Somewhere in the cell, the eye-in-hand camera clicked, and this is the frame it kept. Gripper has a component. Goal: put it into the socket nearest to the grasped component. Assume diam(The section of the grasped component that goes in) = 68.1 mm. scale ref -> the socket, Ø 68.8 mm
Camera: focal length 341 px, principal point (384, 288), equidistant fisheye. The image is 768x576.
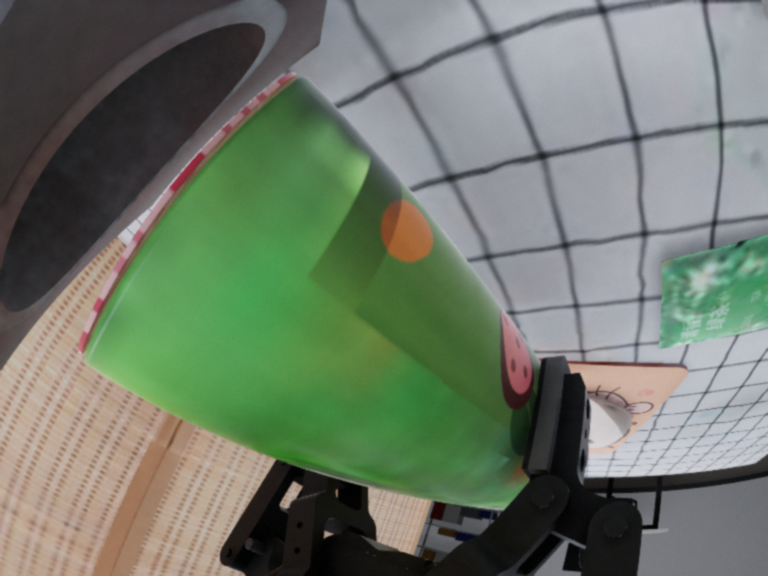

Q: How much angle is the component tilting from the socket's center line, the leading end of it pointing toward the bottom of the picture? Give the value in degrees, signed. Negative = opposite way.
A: 4
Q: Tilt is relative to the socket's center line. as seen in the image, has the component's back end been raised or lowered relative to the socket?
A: it's been raised.
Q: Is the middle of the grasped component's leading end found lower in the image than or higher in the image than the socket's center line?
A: Higher
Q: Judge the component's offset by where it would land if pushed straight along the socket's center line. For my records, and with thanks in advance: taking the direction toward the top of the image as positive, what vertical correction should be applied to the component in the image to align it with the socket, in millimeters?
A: -0.9 mm
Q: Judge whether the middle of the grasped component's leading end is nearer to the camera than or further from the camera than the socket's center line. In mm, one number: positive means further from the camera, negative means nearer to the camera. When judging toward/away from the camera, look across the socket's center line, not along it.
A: 0.8
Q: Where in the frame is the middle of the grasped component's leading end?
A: (174, 203)
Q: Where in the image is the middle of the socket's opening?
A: (130, 166)
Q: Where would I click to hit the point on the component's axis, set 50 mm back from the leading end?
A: (346, 336)
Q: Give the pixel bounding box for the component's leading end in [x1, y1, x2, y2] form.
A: [77, 71, 293, 353]
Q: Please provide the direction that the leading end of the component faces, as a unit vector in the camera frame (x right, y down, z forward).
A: [-0.62, -0.56, -0.55]
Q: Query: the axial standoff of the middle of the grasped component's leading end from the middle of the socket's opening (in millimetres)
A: 11.8 mm
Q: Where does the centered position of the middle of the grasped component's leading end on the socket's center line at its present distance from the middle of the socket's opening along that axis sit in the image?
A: (171, 207)
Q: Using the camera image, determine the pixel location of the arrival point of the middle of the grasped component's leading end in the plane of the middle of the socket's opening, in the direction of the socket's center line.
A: (134, 163)
